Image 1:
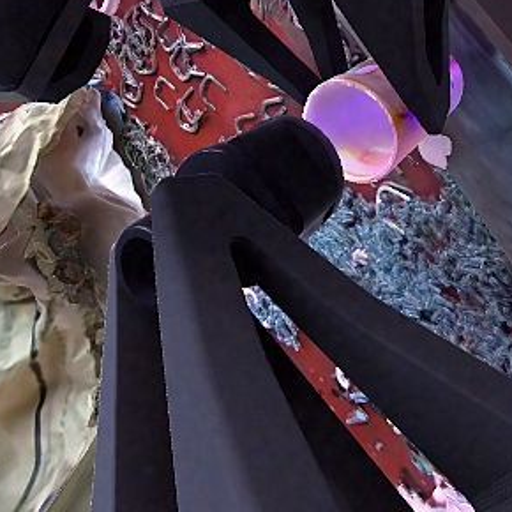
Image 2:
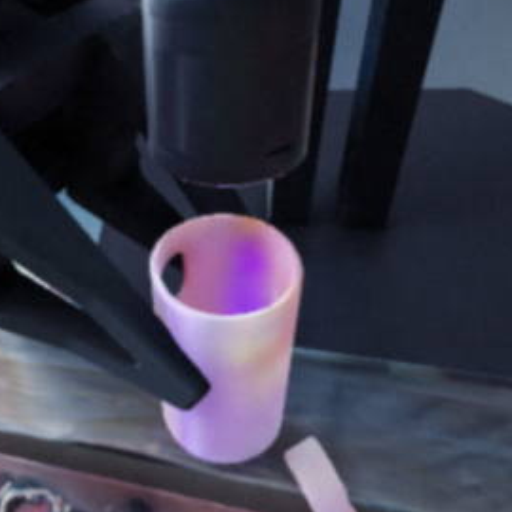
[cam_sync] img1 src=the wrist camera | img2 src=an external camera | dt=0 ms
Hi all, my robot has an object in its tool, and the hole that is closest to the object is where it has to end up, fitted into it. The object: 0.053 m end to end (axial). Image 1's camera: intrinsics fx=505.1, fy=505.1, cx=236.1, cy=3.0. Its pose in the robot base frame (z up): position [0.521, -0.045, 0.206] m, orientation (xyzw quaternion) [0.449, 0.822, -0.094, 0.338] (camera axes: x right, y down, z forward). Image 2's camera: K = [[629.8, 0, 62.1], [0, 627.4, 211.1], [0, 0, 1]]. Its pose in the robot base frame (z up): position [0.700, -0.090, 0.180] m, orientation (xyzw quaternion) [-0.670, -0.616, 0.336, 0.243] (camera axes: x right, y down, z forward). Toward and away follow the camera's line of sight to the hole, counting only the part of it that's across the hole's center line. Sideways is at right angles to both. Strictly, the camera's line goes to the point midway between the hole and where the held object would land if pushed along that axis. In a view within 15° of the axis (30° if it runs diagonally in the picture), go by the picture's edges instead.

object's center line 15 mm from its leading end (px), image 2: (227, 71)
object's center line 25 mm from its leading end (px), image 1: (237, 206)
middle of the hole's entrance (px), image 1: (347, 131)
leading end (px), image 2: (225, 150)
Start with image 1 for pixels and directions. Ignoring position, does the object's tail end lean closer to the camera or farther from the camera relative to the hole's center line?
closer
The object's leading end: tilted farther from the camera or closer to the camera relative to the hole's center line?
farther
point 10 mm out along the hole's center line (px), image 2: (225, 228)
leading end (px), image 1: (293, 169)
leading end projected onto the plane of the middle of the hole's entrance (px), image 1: (348, 130)
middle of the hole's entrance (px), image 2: (224, 262)
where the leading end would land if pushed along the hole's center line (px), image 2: (223, 260)
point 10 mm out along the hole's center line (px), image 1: (330, 144)
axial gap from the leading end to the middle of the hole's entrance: 28.8 mm
